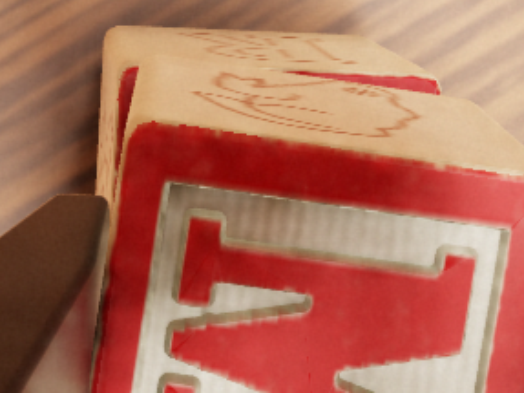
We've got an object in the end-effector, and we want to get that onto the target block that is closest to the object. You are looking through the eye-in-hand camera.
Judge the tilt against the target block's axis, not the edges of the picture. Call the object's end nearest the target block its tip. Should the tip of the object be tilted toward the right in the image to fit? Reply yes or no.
no

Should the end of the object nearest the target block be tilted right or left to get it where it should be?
left

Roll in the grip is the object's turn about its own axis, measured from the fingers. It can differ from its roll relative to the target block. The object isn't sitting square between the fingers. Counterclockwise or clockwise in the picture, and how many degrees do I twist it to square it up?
Counterclockwise, 6°

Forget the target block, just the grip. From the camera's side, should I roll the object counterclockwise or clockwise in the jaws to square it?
counterclockwise

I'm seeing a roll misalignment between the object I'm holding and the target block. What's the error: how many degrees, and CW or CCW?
5° CW

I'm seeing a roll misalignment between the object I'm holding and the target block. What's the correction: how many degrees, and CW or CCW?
5° CCW
